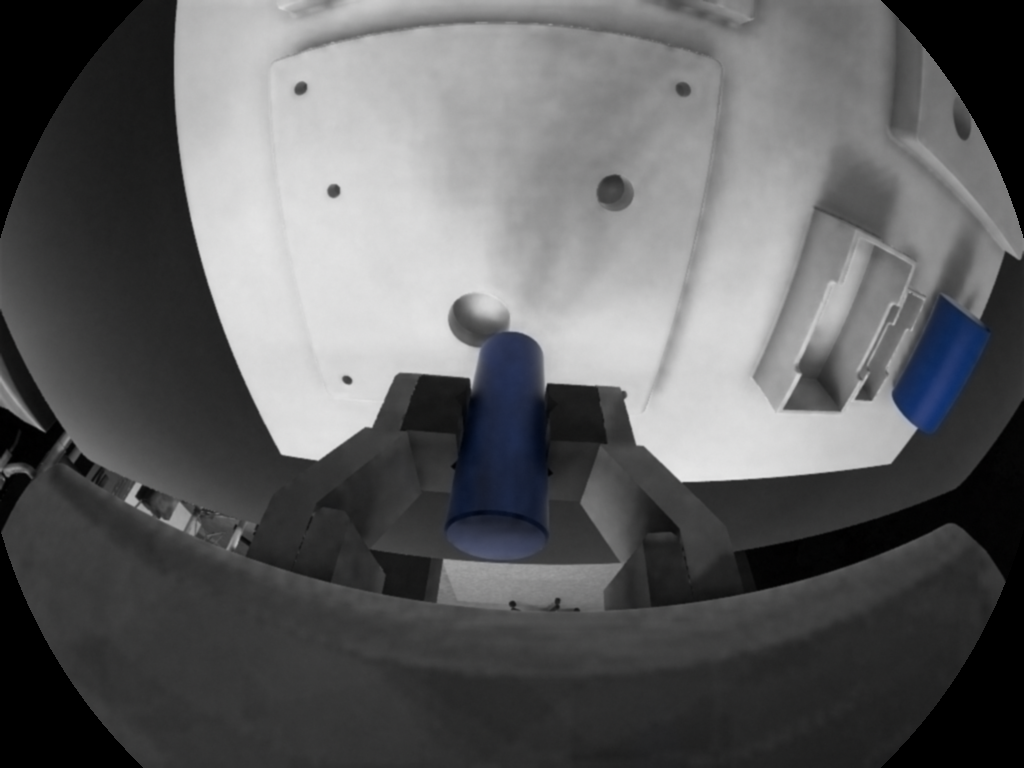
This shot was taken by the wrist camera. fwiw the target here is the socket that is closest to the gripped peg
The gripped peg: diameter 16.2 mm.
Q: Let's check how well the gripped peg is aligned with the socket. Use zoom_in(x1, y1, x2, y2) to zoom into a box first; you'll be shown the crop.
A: zoom_in(370, 230, 740, 600)
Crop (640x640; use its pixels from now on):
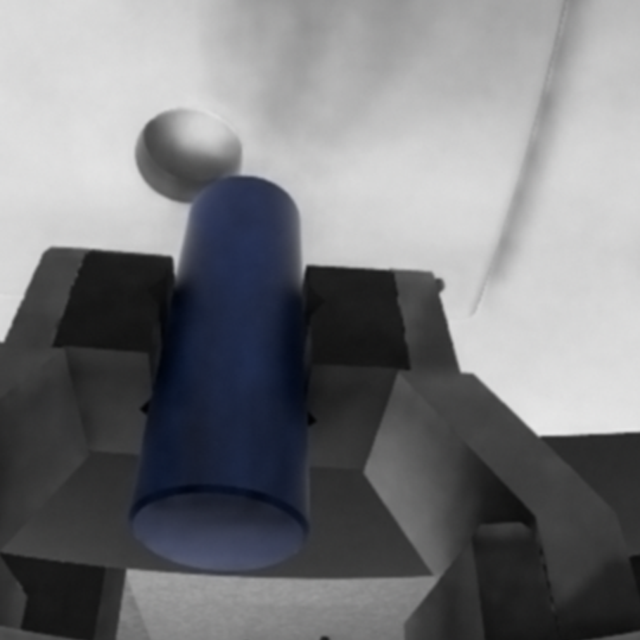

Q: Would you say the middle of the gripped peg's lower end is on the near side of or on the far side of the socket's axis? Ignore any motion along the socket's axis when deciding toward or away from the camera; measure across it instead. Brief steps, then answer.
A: Leading end at x=244, y=222, socket at x=189, y=157
Gap along the axis ≈ 12.8 mm
Pushed straight in, it lands at x=247, y=177
Its miss has a component of 11.6 px to the far side
Scale that way ≈ 5.42 px/mm
Offset = 11.6 / 5.42 = 2.1 mm
Answer: far side

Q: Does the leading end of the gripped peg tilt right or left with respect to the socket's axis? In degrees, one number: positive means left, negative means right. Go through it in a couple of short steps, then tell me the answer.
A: Leading end at x=244, y=222
30 mm back along its center line: x=230, y=380
If it were straight, that would be at x=233, y=380
The difference has a component of 3.0 px left
At about 9.24 px/mm, that's 3.0 / 9.24 = 0.3 mm
Its tail end leans asin(0.3 / 30) = 1° that way, so its leading end points right
Answer: -1

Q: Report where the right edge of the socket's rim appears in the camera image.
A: x=243, y=165

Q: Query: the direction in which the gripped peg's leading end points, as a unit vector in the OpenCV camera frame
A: [0.05, -0.62, 0.78]
